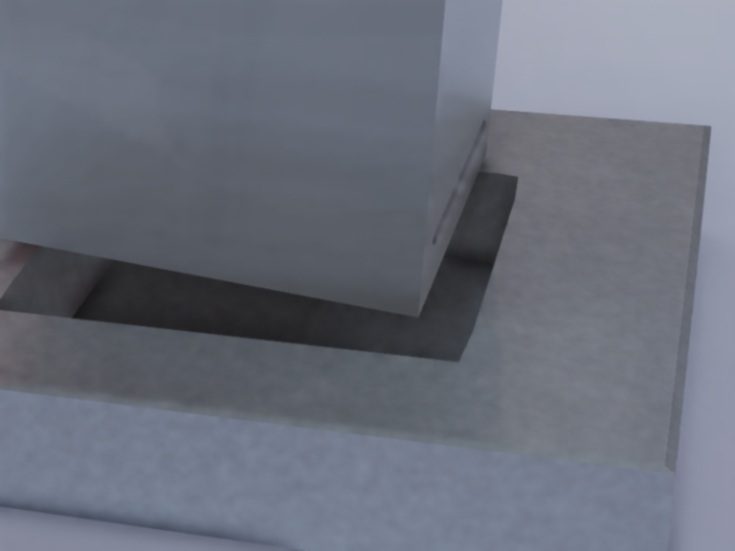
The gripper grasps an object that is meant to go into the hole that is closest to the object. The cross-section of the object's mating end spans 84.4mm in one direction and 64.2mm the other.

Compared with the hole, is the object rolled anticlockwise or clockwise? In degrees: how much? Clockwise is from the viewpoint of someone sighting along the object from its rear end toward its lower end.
Clockwise, 1°
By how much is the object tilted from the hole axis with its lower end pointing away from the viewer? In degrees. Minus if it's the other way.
1
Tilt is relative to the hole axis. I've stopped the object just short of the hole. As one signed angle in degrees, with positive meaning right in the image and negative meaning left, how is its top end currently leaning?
5°
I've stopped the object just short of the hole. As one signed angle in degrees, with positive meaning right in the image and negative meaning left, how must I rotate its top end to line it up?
-5°
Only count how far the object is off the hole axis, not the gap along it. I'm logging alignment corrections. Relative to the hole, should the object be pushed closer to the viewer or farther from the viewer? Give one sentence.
It should be pushed closer to the viewer.
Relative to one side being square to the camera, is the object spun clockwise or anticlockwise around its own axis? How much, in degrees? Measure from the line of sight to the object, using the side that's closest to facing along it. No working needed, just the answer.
Clockwise, 18°
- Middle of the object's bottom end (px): [249, 191]
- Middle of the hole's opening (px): [272, 238]
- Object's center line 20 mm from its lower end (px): [250, 100]
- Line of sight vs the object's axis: 60°
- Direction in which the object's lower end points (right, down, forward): [-0.05, 0.84, 0.55]
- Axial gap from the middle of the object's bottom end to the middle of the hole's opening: 5 mm
